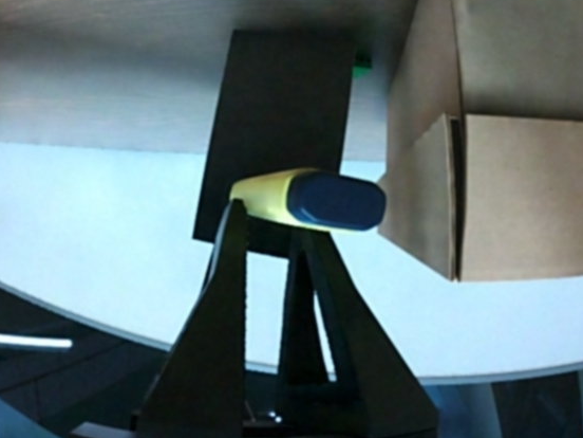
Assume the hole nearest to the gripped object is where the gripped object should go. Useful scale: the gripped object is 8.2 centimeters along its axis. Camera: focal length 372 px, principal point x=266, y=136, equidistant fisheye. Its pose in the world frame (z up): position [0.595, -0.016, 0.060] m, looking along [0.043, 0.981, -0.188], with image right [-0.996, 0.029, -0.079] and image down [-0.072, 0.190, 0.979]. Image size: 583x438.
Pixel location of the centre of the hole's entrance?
x=256, y=201
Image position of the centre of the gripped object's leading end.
x=259, y=199
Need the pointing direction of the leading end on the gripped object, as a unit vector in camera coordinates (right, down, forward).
[-0.23, 0.15, 0.96]
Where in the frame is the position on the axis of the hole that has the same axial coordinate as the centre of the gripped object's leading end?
x=250, y=200
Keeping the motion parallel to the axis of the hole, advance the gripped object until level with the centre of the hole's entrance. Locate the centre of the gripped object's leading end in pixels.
x=264, y=200
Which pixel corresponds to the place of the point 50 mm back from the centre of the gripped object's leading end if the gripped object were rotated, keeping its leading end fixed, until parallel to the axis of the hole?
x=220, y=192
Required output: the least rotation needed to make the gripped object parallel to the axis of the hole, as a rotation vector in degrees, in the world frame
[1, 0, 25]
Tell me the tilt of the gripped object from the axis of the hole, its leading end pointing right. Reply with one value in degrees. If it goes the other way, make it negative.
-24
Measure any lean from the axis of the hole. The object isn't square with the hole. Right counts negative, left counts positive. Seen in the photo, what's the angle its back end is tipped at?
-24°
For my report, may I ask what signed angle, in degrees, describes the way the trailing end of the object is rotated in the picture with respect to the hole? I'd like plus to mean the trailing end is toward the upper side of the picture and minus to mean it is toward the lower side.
-3°
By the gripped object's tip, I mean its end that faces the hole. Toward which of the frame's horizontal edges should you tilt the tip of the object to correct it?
Toward the bottom edge
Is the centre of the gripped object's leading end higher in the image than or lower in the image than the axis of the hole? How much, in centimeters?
Higher, 0.1 cm
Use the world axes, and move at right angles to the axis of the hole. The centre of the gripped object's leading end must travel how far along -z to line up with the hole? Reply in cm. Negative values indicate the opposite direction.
-0.1
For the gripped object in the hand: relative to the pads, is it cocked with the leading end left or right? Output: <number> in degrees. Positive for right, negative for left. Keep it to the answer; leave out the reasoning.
0
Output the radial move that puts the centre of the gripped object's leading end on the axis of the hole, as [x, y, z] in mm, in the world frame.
[3.4, 0.6, 0.9]
